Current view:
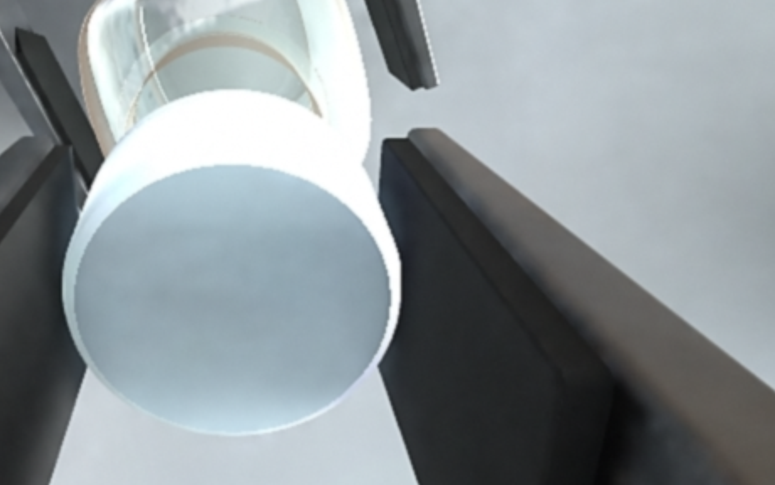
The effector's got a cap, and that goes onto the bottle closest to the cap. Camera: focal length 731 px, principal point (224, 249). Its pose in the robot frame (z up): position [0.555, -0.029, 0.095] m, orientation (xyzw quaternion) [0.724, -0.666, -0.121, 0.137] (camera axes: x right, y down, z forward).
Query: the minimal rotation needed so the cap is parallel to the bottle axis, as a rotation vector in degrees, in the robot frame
[0, 7, 0]
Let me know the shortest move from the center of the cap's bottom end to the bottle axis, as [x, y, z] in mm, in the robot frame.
[4.6, 1.1, 0.0]
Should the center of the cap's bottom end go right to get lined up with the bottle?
no
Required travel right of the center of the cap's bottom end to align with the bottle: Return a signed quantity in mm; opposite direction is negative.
-0.7
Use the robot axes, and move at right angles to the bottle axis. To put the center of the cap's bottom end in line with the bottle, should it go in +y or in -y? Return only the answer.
+y
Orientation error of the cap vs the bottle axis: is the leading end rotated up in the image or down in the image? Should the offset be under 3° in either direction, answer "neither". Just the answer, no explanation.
up
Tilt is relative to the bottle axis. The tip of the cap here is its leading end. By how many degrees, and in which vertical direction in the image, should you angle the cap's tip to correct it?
7° down
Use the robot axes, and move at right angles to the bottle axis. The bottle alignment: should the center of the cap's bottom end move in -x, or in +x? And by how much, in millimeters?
+x, 4.6 mm
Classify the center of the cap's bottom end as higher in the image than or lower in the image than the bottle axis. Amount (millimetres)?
lower, 4.7 mm
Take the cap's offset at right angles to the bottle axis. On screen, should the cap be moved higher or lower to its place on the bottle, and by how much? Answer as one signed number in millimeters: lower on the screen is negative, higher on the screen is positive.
+4.7 mm
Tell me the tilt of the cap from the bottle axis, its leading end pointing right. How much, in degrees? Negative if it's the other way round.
1
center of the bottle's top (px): (225, 151)
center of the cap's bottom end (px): (231, 227)
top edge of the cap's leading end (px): (232, 88)
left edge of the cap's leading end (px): (90, 226)
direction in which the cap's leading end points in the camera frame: [0.01, -0.47, 0.88]
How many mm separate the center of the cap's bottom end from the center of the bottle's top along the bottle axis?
Hard to tell when looking along the axis: about 17 to 30 mm. A look from the side would help.
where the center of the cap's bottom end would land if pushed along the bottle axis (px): (229, 180)
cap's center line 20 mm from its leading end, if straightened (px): (234, 289)
